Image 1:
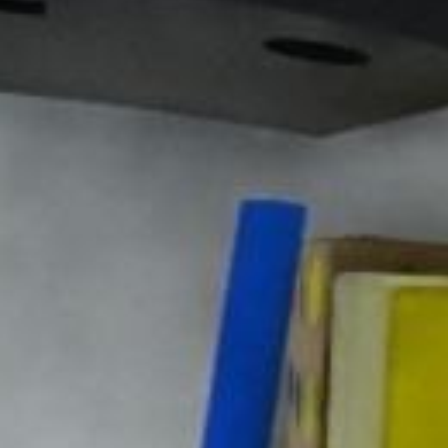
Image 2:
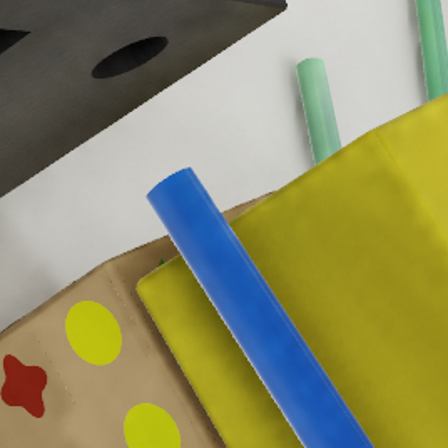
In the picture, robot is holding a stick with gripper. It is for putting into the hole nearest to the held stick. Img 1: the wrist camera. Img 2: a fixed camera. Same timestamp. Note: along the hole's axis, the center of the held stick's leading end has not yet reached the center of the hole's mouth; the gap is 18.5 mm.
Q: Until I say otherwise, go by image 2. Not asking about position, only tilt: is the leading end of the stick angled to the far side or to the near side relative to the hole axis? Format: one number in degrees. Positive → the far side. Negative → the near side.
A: 4.9
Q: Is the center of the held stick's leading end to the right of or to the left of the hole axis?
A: left
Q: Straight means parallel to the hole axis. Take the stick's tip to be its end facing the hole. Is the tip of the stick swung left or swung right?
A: It's swung left.
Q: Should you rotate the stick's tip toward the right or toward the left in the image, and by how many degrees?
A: Toward the right, 6.4°
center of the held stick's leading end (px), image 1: (273, 204)
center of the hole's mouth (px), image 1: (317, 52)
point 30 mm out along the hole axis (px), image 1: (278, 303)
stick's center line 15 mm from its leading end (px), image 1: (255, 329)
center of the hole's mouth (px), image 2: (129, 57)
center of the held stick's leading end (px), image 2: (168, 182)
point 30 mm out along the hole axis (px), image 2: (225, 246)
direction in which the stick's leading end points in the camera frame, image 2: [-0.51, -0.81, 0.29]
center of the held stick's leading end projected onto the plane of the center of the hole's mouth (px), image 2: (110, 67)
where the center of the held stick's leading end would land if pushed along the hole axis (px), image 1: (297, 53)
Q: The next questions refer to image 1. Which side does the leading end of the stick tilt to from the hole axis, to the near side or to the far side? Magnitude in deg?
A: far side, 8.0°
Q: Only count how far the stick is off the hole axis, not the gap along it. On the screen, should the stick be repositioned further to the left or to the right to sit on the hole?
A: It should be repositioned further to the right.
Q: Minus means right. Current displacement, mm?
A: 2.2 mm
